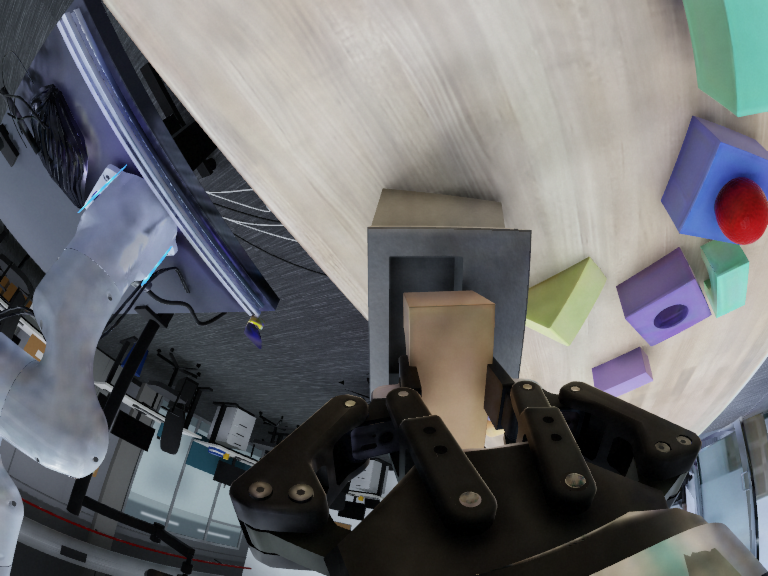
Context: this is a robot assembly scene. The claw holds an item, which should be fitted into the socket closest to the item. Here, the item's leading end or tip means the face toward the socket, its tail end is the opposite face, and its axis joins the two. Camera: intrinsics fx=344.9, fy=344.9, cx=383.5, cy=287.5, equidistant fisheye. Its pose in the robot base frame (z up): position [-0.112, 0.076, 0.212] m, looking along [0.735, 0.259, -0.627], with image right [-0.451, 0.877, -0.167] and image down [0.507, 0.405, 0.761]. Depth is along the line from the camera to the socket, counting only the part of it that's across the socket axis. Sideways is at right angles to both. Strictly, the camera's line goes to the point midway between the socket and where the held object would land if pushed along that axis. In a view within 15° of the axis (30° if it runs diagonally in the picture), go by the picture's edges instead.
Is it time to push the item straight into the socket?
No. Shift the item 18.1 mm toward the camera. Then guide it straight in.

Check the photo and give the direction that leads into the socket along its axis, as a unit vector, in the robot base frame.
[0.62, 0.18, -0.76]

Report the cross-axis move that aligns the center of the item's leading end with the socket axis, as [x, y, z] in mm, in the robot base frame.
[-7.5, -13.6, -9.4]
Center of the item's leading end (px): (437, 358)
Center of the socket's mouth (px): (424, 327)
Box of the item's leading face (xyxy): [402, 290, 472, 419]
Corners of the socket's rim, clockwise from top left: (388, 256), (463, 256), (456, 389), (388, 390)
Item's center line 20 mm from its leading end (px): (443, 372)
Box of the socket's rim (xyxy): [388, 256, 463, 390]
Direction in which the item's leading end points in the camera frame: [-0.01, -0.15, 0.99]
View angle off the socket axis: 19 deg
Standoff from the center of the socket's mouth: 4.5 mm
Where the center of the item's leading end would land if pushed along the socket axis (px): (436, 355)
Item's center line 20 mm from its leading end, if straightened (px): (442, 373)
